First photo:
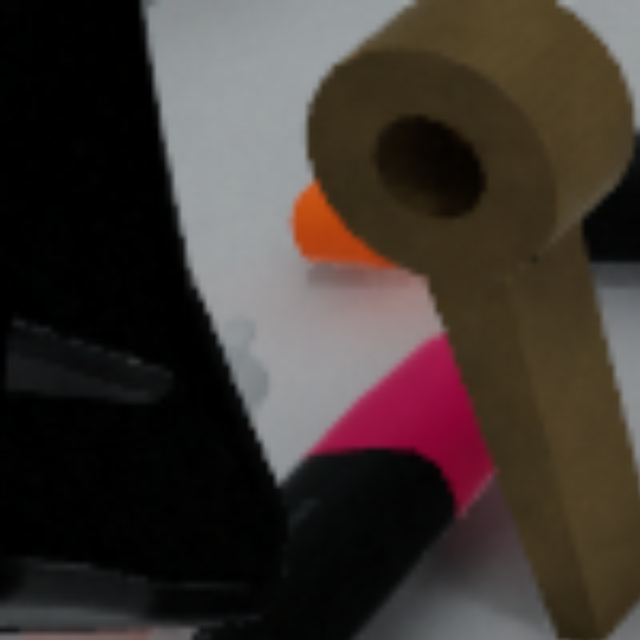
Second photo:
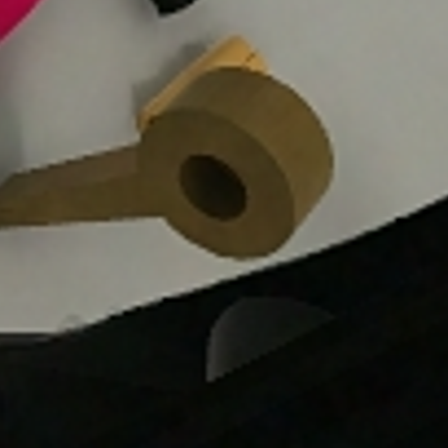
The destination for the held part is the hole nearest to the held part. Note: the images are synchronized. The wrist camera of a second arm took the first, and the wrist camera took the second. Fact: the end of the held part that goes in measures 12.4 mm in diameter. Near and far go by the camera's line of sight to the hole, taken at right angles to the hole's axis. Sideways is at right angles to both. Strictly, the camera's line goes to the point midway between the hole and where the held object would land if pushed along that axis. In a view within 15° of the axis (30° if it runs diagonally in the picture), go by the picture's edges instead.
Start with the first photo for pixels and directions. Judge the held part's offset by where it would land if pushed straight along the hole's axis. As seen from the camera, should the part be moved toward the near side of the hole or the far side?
far
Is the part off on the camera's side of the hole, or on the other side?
the camera's side
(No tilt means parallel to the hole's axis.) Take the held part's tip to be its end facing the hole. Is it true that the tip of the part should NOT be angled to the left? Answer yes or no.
yes
